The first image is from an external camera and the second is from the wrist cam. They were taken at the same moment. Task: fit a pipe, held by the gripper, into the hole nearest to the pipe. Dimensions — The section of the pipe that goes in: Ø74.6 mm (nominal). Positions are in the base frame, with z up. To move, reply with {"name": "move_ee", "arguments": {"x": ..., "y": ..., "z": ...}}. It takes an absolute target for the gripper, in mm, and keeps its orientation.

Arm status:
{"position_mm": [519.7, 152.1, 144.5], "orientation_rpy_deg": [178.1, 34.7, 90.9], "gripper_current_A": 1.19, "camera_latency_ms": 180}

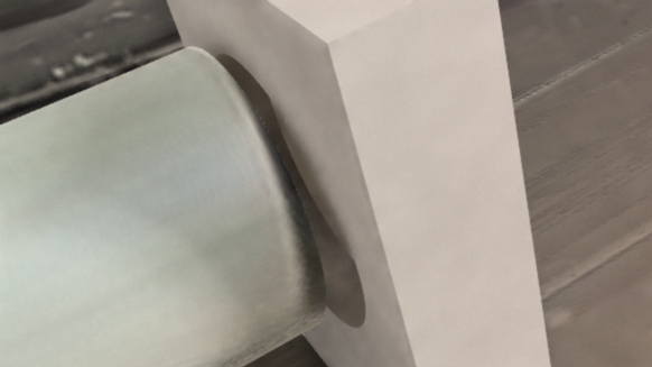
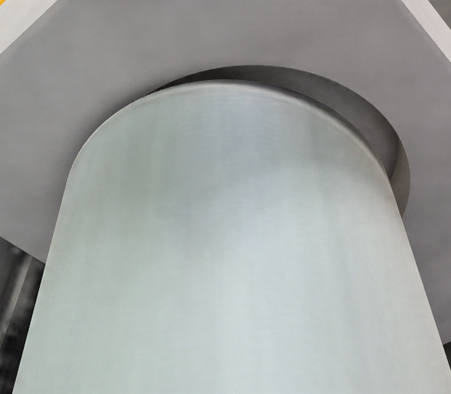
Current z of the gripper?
144.5
